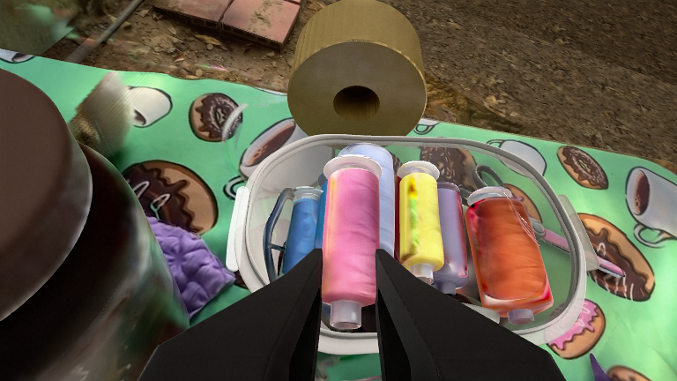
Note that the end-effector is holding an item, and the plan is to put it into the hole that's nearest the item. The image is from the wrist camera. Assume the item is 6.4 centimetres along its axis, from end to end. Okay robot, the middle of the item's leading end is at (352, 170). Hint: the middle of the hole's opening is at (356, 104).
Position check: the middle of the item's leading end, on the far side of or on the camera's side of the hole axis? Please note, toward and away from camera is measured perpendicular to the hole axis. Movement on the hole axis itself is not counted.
camera's side
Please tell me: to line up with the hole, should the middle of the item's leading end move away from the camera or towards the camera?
away
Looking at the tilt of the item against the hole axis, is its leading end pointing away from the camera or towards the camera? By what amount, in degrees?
towards, 5 degrees
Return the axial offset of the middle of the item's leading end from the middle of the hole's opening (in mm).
64.0 mm
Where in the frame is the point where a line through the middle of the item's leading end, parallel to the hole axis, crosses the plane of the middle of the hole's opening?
(355, 79)
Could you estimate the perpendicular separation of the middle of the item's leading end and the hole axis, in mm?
16.9 mm
